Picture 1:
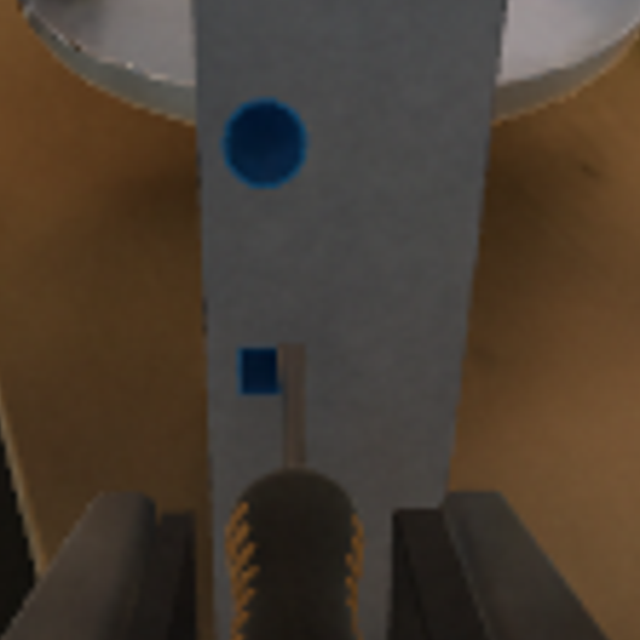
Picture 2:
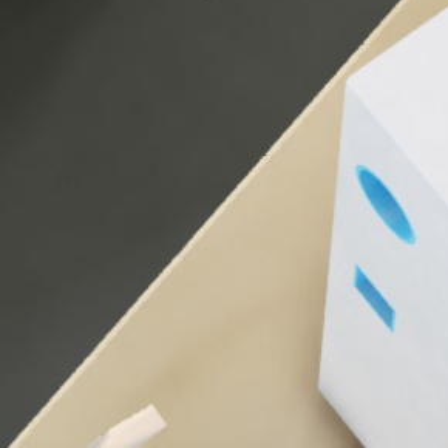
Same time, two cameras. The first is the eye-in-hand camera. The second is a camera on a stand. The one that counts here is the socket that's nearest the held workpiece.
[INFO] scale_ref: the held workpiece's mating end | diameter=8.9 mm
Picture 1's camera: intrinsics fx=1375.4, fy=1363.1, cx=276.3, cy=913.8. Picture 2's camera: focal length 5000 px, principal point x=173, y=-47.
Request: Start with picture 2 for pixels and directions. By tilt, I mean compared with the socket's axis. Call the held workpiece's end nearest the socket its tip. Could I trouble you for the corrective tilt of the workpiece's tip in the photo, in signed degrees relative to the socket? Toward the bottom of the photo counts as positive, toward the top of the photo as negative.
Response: -3°
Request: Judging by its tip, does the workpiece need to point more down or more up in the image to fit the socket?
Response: up
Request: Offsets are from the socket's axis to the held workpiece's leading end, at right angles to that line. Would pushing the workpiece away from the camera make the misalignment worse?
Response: Yes
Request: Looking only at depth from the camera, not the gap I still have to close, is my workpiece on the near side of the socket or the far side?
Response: It's on the far side.
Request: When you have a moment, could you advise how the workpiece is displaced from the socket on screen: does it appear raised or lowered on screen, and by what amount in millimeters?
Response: Lowered, 5 mm
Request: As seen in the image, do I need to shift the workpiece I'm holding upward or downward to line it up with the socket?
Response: upward
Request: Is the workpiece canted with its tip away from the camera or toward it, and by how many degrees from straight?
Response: Tip away from the camera, 7°
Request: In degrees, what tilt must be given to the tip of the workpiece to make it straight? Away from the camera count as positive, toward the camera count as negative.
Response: -7°
